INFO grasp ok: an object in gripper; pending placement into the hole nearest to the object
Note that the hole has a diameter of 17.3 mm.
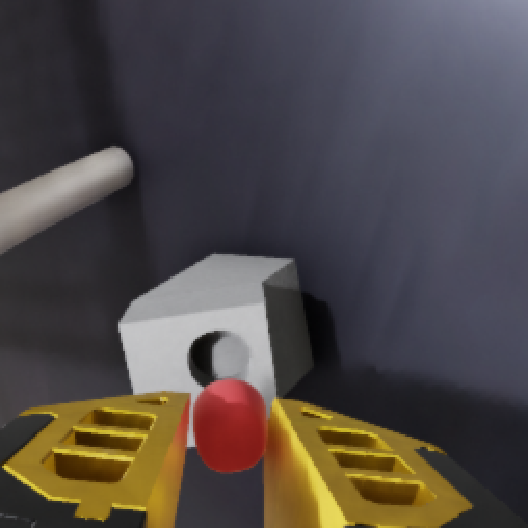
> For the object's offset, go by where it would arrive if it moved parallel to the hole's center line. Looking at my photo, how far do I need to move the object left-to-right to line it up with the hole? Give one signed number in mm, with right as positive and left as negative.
-3.0 mm
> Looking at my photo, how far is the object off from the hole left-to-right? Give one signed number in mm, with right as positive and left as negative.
+3.0 mm
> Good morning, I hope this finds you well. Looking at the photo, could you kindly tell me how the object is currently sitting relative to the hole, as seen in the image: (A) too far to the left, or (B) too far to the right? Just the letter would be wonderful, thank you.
B
